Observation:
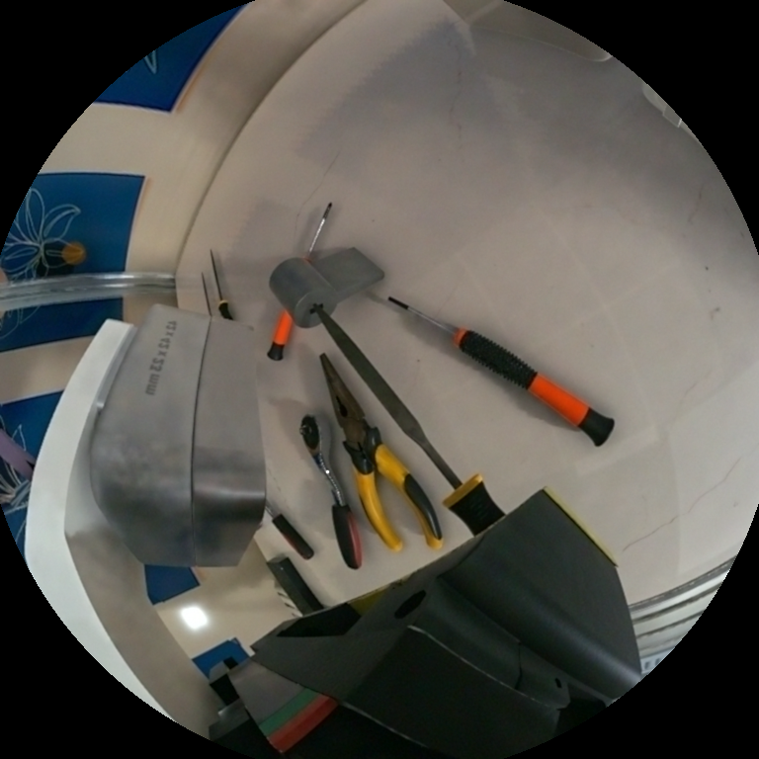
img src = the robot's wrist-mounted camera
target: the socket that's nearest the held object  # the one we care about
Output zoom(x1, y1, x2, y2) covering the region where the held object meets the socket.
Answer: zoom(280, 260, 380, 360)
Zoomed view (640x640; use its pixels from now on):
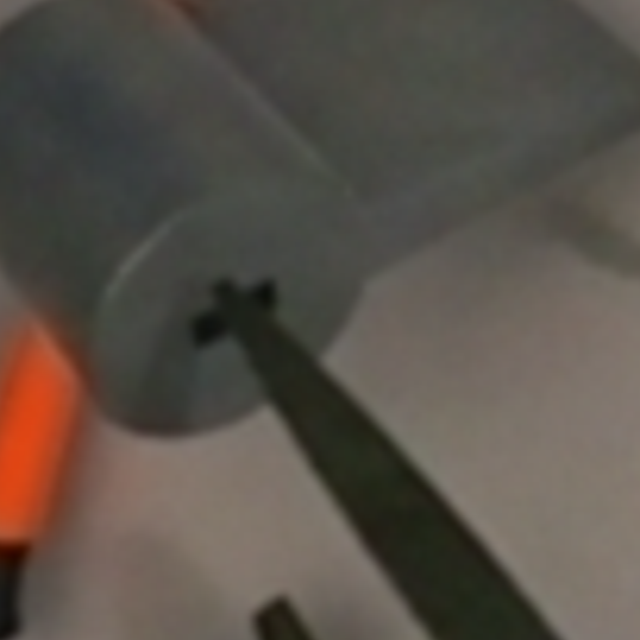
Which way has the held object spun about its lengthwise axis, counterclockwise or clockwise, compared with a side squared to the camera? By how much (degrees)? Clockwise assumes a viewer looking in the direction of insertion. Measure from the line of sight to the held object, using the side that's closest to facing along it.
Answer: Hard to tell from this view: somewhere between 33 degrees clockwise and 3 degrees counterclockwise. I'd look again from closer, or from another side.
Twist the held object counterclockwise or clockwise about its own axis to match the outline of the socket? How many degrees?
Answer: Unclear from this view: probably between 20 degrees clockwise and 15 degrees counterclockwise. A closer look or another angle would help.
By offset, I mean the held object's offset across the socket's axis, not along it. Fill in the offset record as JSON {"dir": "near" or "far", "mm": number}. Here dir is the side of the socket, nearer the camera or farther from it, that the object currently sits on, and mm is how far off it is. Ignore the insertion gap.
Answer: {"dir": "near", "mm": 9.8}
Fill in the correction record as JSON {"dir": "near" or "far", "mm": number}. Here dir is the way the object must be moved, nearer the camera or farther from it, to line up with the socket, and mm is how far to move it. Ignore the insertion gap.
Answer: {"dir": "far", "mm": 9.8}
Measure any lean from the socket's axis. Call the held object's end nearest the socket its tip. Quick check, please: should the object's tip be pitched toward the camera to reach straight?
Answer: Yes
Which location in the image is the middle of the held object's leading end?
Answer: x=218, y=284
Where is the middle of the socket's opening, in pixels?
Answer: x=234, y=314
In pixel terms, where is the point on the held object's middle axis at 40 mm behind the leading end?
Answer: x=454, y=588
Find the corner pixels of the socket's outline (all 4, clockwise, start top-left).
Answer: x=188, y=319, x=275, y=273, x=279, y=309, x=194, y=354
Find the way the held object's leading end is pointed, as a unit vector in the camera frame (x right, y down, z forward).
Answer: [-0.56, -0.71, 0.43]
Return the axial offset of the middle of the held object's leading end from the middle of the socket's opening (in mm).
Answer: 4.0 mm
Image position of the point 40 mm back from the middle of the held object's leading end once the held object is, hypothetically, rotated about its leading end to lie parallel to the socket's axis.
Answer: x=487, y=602
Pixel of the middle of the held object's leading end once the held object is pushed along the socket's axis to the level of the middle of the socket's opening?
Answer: x=196, y=257
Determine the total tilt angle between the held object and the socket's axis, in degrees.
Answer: 7 degrees
